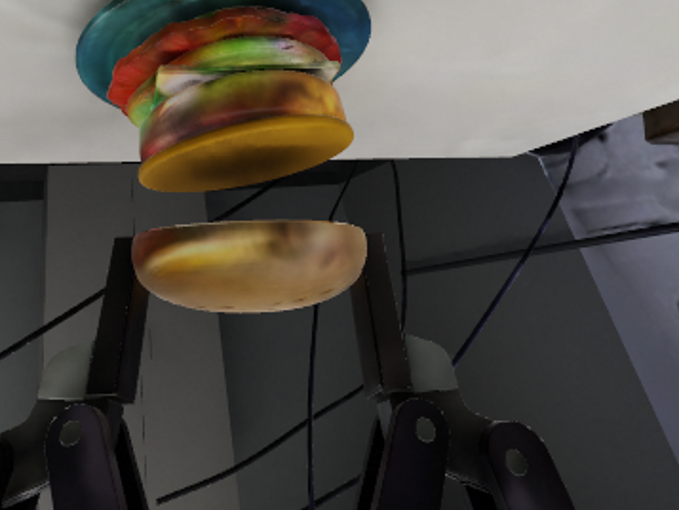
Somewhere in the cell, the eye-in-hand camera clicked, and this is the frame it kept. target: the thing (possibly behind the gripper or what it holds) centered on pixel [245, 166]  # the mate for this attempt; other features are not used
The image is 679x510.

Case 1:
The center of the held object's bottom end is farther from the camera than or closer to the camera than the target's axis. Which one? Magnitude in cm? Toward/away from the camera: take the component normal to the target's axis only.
Unclear from this view: probably between 0.9 cm closer and 0.2 cm farther. A closer look or another angle would help.
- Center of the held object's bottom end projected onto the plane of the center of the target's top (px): (240, 166)
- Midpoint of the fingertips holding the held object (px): (249, 229)
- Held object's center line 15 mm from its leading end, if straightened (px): (258, 285)
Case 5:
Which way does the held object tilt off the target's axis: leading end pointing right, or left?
Right
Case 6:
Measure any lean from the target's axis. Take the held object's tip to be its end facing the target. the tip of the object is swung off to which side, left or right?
right
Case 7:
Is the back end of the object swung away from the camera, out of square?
Yes
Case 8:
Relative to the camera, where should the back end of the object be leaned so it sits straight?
Toward the camera
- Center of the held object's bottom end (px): (250, 232)
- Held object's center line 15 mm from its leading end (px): (251, 285)
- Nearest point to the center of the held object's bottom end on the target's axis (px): (255, 231)
